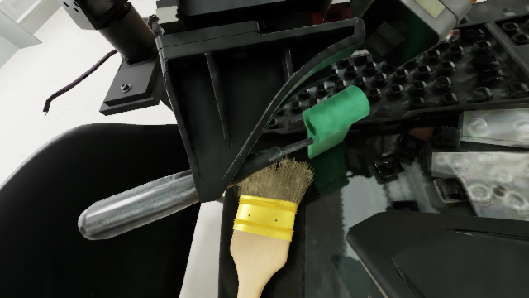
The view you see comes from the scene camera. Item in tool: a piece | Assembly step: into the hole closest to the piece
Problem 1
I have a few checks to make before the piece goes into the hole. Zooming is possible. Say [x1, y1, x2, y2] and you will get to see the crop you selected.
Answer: [250, 100, 350, 200]
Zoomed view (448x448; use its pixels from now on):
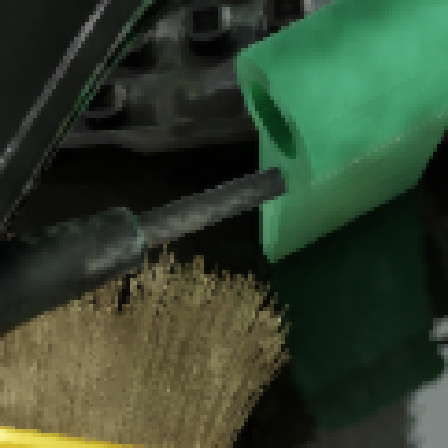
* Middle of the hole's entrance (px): (272, 120)
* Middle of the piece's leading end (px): (280, 179)
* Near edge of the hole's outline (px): (282, 114)
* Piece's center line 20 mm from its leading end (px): (151, 229)
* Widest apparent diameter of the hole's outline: 90 px
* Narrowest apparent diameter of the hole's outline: 21 px
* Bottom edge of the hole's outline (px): (294, 160)
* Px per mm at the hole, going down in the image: 6.8
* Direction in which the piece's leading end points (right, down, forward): [0.93, -0.36, 0.01]
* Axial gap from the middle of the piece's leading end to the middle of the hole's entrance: 3.8 mm
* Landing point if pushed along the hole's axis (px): (303, 167)
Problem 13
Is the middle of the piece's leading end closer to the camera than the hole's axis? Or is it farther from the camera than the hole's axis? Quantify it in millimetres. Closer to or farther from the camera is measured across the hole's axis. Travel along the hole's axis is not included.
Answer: Can't tell exactly from this view: probably between 10.0 mm closer and 0.0 mm. I'd look again from closer, or from another side.
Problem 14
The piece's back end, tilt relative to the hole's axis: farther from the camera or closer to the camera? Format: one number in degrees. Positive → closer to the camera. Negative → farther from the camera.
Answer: 1
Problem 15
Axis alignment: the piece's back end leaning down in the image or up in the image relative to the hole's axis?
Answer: Up
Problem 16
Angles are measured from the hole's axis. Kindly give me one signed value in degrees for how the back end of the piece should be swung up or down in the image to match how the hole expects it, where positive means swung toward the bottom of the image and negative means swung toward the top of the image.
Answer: +8°
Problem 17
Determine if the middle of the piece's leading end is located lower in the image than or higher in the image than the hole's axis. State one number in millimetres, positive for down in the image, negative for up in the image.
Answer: 8.2
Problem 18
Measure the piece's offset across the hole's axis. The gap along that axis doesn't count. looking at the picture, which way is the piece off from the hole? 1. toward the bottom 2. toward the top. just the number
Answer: 1
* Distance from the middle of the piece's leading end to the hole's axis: 8.6 mm
